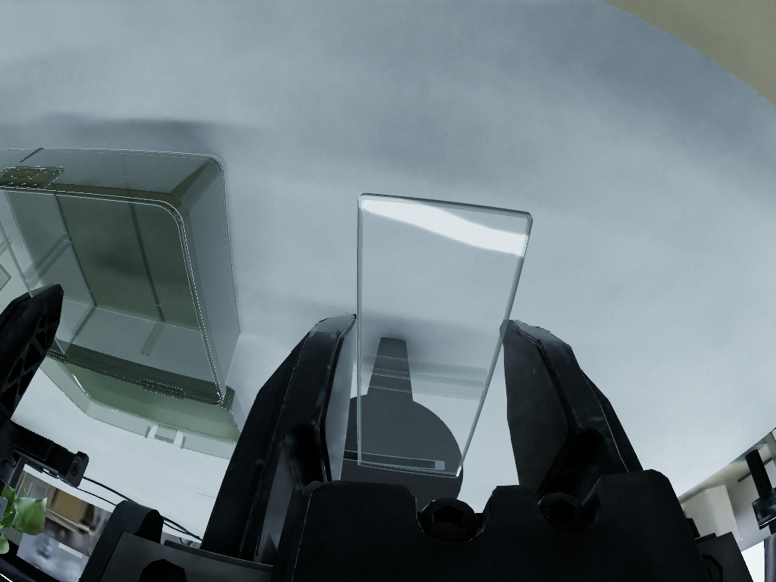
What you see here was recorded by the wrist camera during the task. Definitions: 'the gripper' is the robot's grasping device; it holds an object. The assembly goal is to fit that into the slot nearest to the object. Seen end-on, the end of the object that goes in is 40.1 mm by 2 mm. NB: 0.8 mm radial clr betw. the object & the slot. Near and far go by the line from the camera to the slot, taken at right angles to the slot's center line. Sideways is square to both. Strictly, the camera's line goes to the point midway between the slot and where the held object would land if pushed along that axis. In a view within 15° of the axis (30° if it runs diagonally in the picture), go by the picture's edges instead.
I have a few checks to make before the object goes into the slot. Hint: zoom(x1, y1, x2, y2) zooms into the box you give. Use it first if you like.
zoom(340, 140, 760, 560)
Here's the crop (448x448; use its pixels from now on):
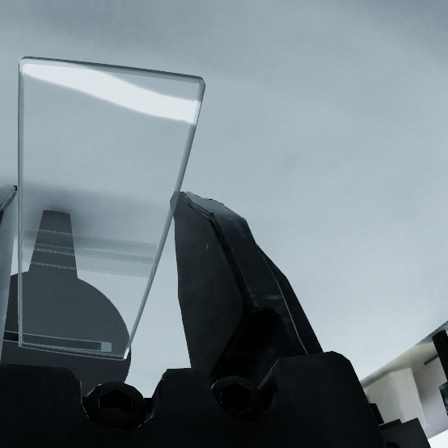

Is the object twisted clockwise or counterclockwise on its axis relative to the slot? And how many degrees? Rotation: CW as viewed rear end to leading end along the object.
7° clockwise

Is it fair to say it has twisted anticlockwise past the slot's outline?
No

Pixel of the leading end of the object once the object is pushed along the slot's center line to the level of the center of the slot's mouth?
(69, 357)

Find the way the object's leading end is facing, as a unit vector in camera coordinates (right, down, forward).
[-0.05, 0.84, 0.54]

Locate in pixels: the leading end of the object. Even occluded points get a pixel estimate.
(72, 352)

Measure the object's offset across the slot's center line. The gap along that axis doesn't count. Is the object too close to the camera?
Yes.

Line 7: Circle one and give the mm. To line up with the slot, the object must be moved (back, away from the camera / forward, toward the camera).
Back, away from the camera, 2 mm

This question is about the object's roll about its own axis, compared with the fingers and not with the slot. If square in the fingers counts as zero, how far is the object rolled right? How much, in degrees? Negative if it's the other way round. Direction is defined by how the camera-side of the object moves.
-5

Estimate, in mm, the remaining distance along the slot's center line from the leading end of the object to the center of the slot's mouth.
5 mm

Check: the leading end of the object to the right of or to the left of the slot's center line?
Right

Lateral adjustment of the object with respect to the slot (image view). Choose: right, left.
Left

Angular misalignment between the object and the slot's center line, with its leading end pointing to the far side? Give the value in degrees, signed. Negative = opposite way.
-5

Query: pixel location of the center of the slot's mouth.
(49, 341)

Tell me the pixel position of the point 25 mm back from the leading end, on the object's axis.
(78, 314)

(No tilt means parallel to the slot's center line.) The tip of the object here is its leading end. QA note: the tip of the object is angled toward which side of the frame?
Right

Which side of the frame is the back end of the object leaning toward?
Left

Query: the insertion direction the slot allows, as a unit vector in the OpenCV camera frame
[-0.17, 0.73, 0.66]

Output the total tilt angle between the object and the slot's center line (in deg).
12
